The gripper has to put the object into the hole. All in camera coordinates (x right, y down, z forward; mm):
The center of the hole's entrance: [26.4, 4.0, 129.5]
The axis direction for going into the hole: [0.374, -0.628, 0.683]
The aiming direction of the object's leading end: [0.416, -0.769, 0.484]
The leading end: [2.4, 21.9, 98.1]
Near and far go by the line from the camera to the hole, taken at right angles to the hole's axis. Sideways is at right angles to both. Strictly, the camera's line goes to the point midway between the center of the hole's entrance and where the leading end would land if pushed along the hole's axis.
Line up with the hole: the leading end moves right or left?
right

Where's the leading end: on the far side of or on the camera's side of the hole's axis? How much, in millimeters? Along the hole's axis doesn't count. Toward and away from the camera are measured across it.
6.5 mm to the camera's side

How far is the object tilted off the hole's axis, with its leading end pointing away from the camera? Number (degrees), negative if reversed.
-14

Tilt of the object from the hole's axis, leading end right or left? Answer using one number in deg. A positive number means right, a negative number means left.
+1
